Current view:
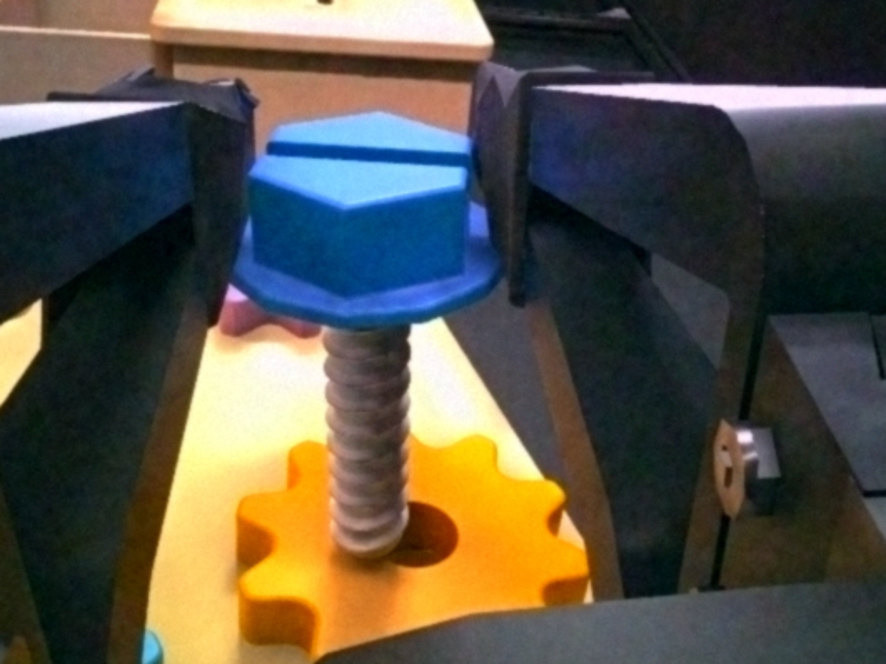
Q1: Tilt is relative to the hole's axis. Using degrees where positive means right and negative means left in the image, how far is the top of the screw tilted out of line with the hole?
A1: -4°
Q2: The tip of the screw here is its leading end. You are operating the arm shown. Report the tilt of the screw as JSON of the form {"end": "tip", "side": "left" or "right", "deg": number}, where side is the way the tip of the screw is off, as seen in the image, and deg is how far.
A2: {"end": "tip", "side": "right", "deg": 4}
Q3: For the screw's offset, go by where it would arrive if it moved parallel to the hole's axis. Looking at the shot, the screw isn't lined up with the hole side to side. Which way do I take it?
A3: Right
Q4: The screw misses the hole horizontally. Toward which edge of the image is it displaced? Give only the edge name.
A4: left
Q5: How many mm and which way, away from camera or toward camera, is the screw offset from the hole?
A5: 3.7 mm toward the camera.
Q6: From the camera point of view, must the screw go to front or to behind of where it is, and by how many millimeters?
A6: To behind, 3.7 mm
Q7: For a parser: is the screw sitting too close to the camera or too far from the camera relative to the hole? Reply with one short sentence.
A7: It is too close to the camera.
